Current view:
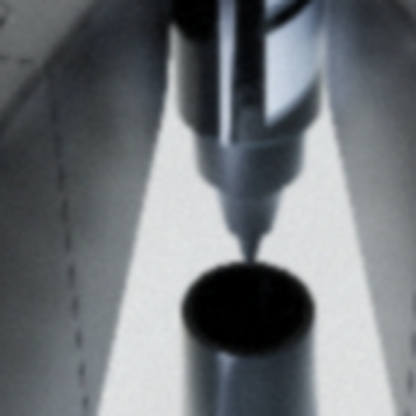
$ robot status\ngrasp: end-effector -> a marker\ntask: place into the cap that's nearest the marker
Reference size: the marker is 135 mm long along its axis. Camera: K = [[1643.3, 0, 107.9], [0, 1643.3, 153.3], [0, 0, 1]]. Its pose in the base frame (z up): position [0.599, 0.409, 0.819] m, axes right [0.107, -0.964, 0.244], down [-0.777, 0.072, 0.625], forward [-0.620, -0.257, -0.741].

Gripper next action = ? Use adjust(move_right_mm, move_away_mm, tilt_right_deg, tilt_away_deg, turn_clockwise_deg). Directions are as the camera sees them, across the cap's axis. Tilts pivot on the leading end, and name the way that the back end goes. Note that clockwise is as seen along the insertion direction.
adjust(-0.3, -1.6, 0, 1, 0)
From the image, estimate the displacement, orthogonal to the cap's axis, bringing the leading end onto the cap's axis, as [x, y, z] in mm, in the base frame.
[-0.1, 0.7, 1.4]
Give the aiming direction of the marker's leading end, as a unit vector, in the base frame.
[-0.98, -0.18, -0.02]
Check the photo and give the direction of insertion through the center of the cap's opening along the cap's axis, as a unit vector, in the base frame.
[-0.98, -0.18, 0.01]
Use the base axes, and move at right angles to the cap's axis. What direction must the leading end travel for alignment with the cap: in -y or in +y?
+y
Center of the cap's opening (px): x=247, y=307
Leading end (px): x=249, y=262
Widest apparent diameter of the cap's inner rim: 114 px
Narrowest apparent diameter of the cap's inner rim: 82 px
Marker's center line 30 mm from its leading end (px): x=248, y=41
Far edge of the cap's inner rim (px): x=247, y=267
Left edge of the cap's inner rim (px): x=190, y=307
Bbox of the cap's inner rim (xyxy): [191, 267, 305, 349]
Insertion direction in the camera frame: [0.07, 0.76, 0.65]
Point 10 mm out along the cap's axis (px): x=246, y=241
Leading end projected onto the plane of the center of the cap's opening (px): x=250, y=297
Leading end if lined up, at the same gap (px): x=247, y=272
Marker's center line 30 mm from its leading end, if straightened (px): x=246, y=37
